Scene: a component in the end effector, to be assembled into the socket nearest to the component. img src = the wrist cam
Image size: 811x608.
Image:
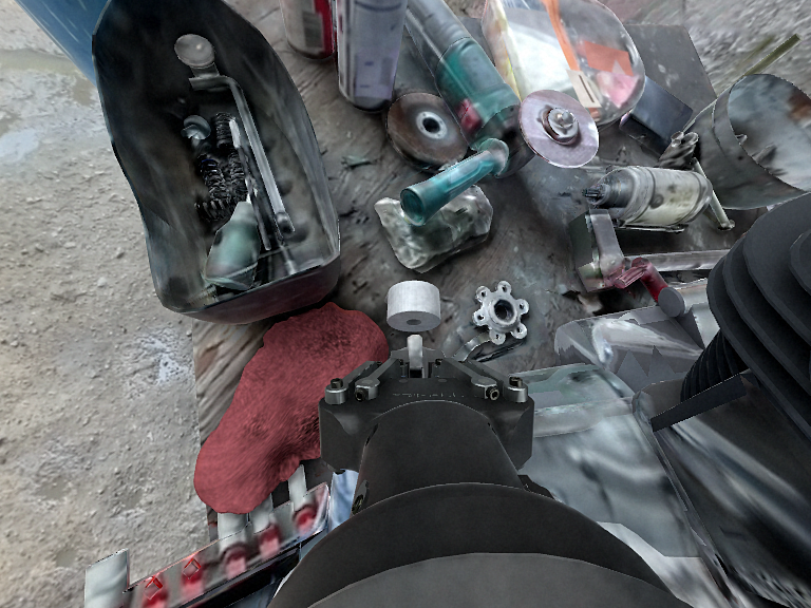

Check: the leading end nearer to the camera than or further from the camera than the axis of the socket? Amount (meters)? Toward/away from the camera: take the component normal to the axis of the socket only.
Can't tell exactly from this view: probably between 0.010 m nearer and 0.001 m further. A closer look or another angle would help.
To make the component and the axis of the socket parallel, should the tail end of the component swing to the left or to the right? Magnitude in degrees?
left, 1 degree
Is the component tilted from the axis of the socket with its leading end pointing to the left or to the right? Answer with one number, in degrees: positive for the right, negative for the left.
-1
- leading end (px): [414, 336]
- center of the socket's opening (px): [413, 322]
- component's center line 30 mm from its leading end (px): [415, 371]
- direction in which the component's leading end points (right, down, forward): [-0.01, -0.91, 0.42]
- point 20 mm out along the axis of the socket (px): [414, 343]
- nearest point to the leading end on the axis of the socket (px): [413, 337]
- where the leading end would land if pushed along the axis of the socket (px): [414, 320]
